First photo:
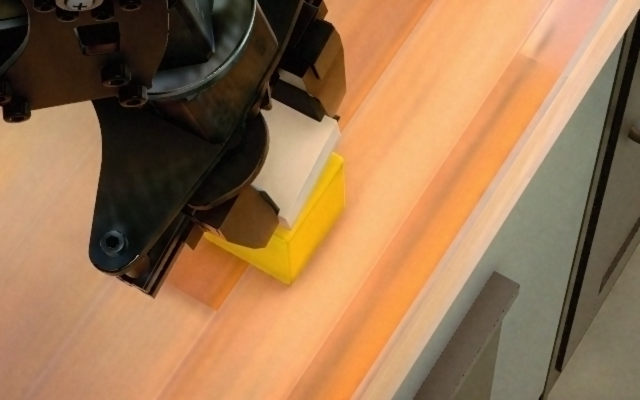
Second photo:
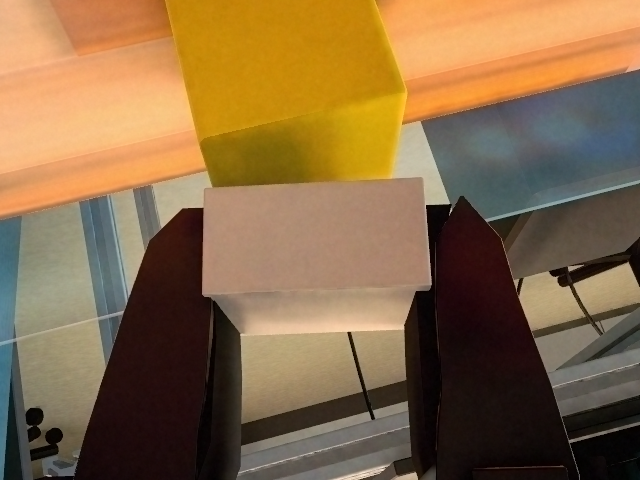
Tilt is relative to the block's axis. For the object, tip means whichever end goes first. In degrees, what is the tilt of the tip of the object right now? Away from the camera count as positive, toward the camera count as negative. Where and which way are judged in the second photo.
-3°

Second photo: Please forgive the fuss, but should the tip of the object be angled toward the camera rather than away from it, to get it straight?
No

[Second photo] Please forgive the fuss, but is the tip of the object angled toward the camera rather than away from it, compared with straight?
Yes

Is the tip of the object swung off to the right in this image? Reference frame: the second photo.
Yes.

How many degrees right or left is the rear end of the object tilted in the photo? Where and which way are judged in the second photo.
14° left.

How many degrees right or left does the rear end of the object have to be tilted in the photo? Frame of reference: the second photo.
14° right.

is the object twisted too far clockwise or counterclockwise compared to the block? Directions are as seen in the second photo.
counterclockwise

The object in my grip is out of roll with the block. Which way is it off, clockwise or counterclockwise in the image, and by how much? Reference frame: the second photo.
Counterclockwise, by 4°.
